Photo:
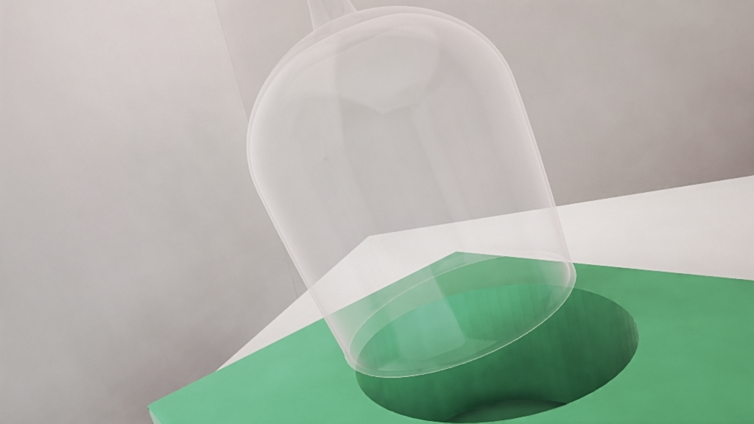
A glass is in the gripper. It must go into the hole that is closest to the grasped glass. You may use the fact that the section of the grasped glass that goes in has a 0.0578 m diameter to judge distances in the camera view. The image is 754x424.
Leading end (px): (455, 307)
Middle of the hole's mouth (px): (487, 338)
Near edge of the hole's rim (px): (510, 419)
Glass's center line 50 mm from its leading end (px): (369, 100)
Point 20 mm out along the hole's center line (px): (469, 250)
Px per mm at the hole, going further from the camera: 2.1
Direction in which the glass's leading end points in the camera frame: [0.39, 0.91, 0.14]
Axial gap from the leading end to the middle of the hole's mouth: 0.005 m
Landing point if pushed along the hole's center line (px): (460, 329)
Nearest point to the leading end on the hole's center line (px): (482, 315)
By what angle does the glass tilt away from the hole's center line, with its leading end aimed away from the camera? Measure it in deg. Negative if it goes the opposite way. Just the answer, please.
-1
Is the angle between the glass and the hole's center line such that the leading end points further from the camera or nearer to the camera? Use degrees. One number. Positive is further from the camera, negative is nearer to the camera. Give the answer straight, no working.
-1
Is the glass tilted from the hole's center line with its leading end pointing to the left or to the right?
Right
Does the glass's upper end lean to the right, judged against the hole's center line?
No
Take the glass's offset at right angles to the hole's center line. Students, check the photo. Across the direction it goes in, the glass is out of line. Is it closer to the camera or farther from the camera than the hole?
Farther
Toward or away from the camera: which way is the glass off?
Away from the camera
